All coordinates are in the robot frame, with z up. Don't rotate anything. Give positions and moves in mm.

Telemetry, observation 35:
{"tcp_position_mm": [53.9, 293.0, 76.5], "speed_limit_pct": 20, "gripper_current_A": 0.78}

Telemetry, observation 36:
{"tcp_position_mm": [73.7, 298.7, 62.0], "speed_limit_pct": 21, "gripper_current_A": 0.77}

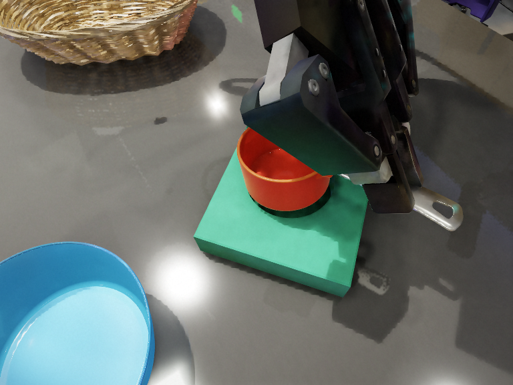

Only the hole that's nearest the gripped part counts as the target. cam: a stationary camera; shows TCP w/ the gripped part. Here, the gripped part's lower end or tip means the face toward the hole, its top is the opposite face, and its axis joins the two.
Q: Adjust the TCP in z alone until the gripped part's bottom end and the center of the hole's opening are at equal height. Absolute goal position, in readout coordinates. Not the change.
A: [73.7, 298.7, 58.0]
